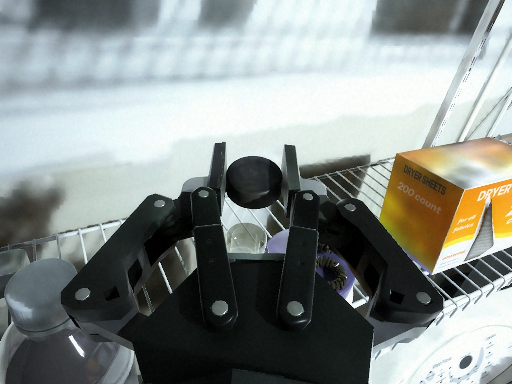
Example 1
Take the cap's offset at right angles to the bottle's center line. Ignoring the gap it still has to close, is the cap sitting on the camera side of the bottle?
No
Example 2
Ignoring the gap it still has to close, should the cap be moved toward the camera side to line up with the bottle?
Yes
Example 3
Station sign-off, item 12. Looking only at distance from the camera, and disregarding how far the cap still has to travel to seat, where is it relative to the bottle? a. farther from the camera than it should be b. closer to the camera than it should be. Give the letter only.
a
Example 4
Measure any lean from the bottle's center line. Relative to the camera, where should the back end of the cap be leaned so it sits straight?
Away from the camera
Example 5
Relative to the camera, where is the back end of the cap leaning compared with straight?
Toward the camera
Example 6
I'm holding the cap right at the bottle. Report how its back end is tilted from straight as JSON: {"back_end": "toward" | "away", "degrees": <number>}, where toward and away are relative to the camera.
{"back_end": "toward", "degrees": 10}
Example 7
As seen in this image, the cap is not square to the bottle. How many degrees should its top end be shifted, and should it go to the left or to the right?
4 degrees, to the right
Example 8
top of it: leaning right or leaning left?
left
